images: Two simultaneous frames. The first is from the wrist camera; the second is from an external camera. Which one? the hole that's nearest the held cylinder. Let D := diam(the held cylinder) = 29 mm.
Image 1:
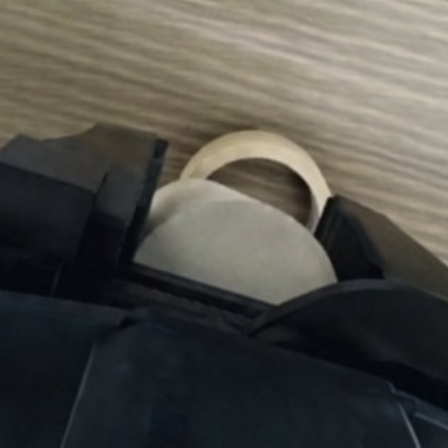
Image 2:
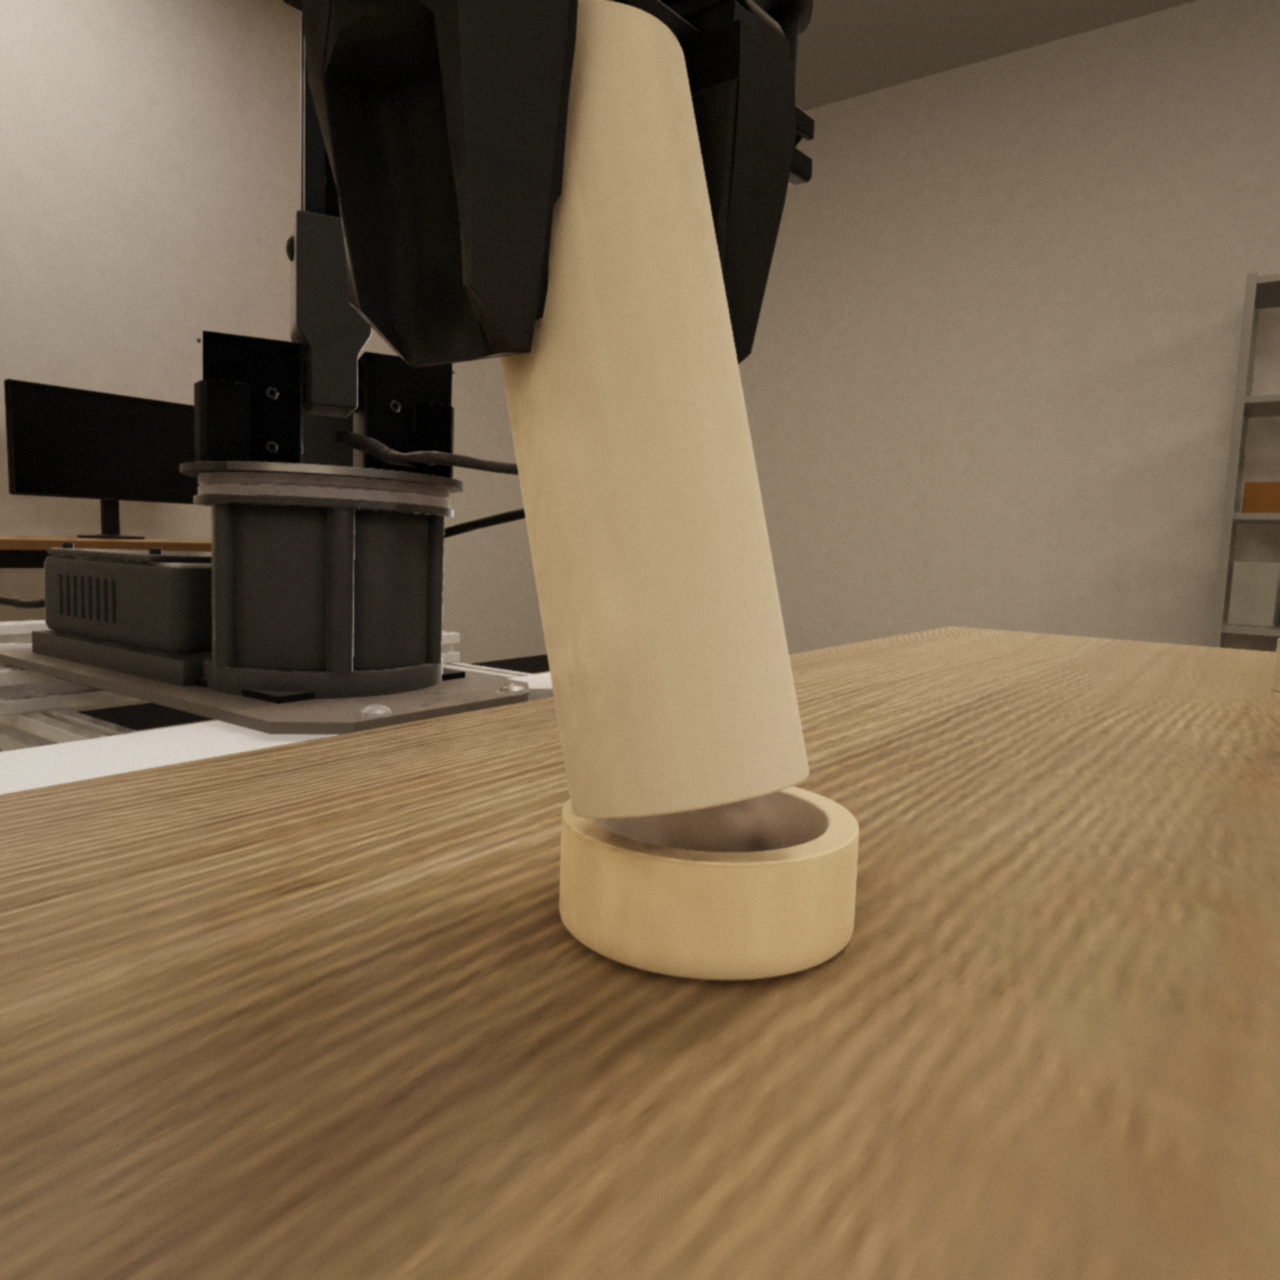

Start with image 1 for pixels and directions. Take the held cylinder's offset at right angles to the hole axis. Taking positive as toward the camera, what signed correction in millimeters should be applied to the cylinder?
+0.9 mm

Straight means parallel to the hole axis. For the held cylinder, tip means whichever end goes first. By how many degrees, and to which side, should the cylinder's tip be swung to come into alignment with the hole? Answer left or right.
4.9 degrees, right

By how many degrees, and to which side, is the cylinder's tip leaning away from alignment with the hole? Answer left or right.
4.9 degrees, left

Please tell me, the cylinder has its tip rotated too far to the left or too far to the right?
Too far to the left.

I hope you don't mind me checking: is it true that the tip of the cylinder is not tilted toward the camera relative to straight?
Yes

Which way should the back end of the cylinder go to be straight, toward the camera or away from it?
Away from the camera, by 13.3°.

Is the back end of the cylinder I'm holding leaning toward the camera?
Yes.

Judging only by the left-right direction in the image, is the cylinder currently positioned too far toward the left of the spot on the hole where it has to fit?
Yes

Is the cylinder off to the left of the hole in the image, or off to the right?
It's off to the left.

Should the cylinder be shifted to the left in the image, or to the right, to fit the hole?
It should be shifted to the right.
